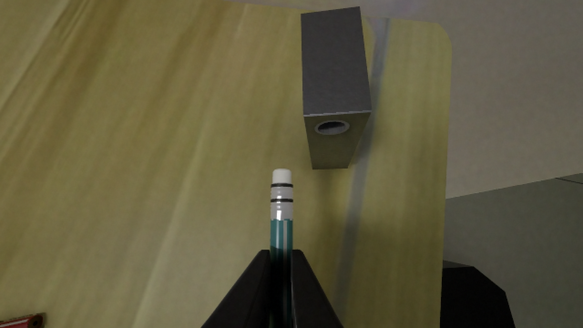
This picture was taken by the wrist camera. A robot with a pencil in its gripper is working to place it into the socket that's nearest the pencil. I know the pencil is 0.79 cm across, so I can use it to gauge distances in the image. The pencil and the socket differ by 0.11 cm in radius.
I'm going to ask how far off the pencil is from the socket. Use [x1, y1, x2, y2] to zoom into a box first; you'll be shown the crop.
[190, 20, 410, 240]
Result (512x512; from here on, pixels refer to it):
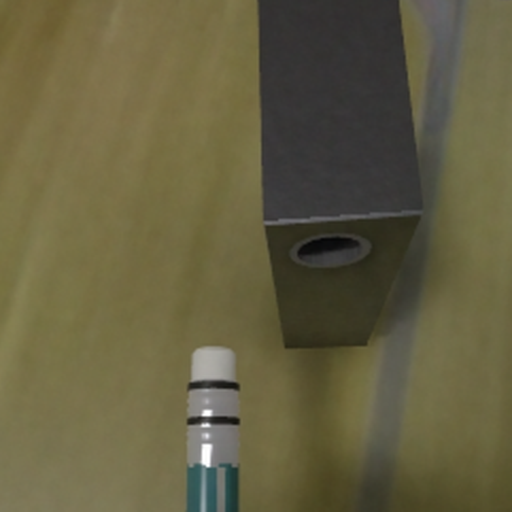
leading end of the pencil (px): [213, 350]
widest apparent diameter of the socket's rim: 66 px
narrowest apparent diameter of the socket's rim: 27 px
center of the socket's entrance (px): [329, 251]
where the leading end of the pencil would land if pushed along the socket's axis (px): [214, 261]
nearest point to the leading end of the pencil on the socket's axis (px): [335, 343]
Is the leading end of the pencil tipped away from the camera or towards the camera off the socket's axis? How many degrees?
towards, 2.8°
